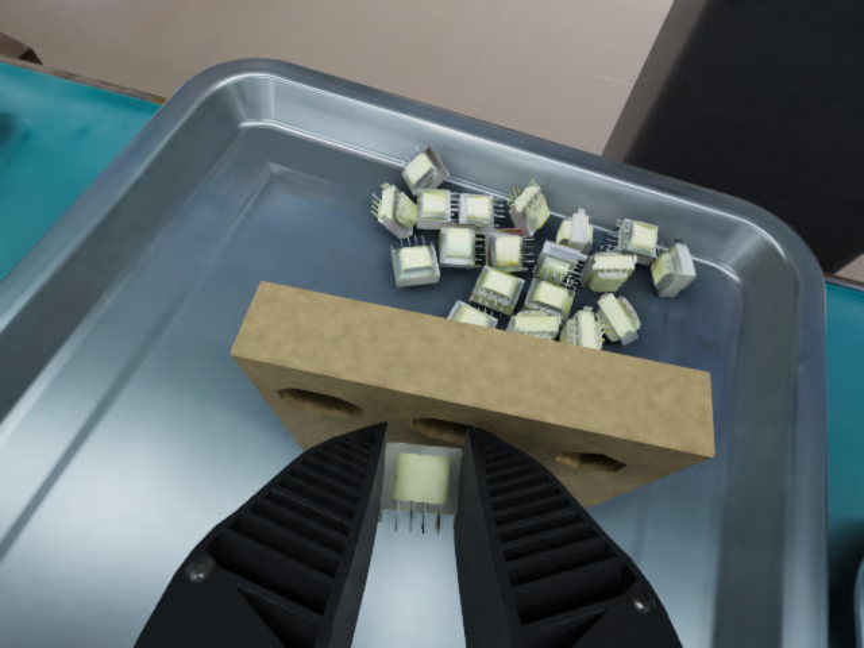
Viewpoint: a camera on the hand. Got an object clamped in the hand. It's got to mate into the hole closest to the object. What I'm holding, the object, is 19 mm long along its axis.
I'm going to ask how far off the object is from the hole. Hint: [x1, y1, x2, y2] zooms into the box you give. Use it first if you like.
[350, 360, 590, 600]
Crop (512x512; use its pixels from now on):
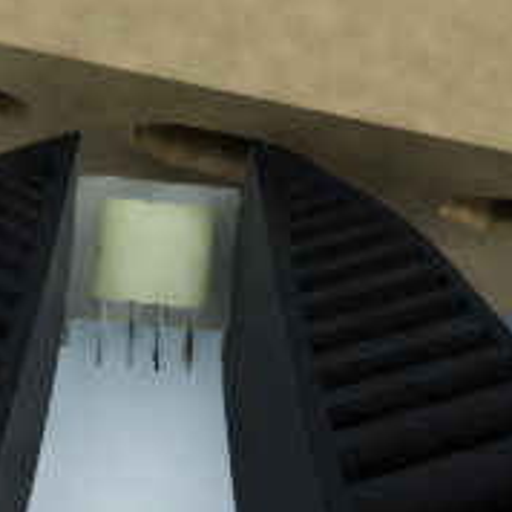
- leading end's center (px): [159, 182]
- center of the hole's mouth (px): [222, 155]
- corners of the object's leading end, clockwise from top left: [78, 173], [241, 188], [235, 191], [81, 177]
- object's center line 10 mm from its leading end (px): [150, 278]
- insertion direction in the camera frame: [0.20, -0.87, 0.46]
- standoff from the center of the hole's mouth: 4 mm
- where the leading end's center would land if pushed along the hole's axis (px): [165, 151]
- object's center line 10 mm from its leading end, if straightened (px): [139, 275]

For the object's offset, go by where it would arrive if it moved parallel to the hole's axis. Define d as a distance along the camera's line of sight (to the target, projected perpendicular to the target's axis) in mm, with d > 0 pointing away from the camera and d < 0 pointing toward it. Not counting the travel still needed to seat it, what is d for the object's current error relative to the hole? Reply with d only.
3

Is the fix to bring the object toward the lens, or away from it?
Toward the lens, 3 mm.

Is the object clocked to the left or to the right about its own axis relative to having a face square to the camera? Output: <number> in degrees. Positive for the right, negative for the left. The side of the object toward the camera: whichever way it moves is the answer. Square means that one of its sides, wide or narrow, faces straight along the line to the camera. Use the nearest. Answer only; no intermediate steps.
+1

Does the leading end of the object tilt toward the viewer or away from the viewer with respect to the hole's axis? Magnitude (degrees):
11° toward

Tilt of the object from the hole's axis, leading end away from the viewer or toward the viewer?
toward

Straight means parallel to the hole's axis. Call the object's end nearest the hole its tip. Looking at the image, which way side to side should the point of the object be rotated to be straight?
Right

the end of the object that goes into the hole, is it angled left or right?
left
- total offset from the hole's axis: 7 mm
